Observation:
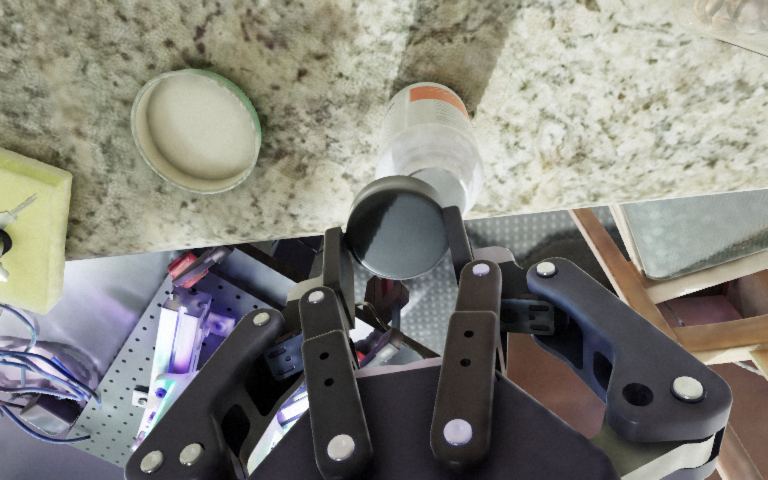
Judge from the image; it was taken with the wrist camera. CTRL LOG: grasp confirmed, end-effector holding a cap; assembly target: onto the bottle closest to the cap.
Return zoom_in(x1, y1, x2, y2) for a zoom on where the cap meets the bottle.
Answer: zoom_in(280, 110, 490, 320)
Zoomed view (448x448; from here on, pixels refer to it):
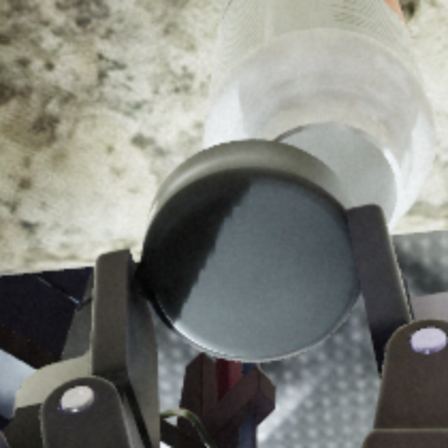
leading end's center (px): (252, 235)
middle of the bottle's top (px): (323, 196)
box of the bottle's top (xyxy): [244, 122, 403, 264]
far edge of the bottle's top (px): (323, 265)
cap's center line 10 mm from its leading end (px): (252, 262)
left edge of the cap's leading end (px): (146, 239)
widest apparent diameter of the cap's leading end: 213 px
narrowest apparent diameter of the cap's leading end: 186 px
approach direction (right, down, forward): [0.04, -0.51, 0.86]
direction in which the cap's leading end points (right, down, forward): [0.03, -0.51, 0.86]
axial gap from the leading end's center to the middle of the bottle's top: 13.7 mm
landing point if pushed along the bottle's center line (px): (254, 202)
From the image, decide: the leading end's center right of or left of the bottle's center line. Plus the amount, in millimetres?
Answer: left, 13.7 mm
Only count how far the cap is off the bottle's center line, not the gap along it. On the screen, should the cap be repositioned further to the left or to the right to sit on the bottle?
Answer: It should be repositioned further to the right.
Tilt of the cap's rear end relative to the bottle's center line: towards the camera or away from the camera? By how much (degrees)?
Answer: 0°
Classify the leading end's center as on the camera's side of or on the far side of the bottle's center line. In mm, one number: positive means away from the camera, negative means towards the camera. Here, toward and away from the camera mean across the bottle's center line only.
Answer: 1.0
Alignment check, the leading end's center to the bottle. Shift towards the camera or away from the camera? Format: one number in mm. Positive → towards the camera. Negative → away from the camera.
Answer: 1.0
